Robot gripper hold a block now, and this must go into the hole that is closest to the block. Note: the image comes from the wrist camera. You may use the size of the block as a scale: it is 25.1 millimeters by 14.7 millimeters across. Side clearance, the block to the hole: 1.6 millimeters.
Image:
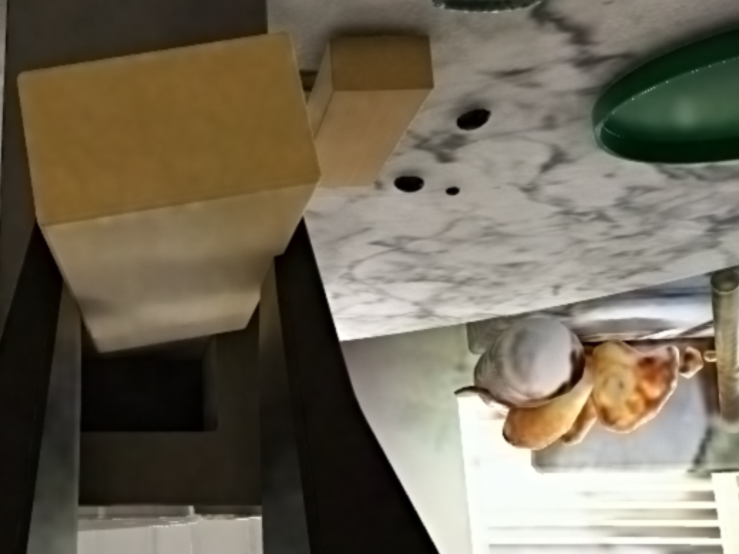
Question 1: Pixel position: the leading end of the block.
x=164, y=298

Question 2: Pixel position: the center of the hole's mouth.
x=135, y=379

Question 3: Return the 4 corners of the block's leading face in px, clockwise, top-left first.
x=84, y=268, x=230, y=244, x=246, y=329, x=97, y=354

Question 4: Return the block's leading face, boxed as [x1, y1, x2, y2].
[84, 244, 246, 354]

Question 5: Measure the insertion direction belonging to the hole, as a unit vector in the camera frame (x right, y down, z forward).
[-0.01, 0.24, 0.97]

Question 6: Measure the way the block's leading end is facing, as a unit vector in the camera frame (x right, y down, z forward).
[0.01, 0.24, 0.97]

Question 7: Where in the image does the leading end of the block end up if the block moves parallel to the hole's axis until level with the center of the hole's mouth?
x=163, y=310

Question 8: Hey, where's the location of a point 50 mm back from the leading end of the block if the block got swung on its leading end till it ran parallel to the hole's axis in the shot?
x=174, y=207

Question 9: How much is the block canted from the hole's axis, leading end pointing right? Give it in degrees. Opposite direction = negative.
1

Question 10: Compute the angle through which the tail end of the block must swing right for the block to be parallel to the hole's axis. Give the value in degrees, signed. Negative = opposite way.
1

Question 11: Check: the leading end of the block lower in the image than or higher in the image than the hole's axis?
higher

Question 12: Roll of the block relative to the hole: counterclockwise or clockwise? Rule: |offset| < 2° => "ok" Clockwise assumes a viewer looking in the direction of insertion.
counterclockwise

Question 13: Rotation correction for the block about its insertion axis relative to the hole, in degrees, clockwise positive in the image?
+9

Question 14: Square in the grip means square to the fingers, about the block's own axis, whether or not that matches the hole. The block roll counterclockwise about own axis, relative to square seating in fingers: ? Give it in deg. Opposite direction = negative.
10
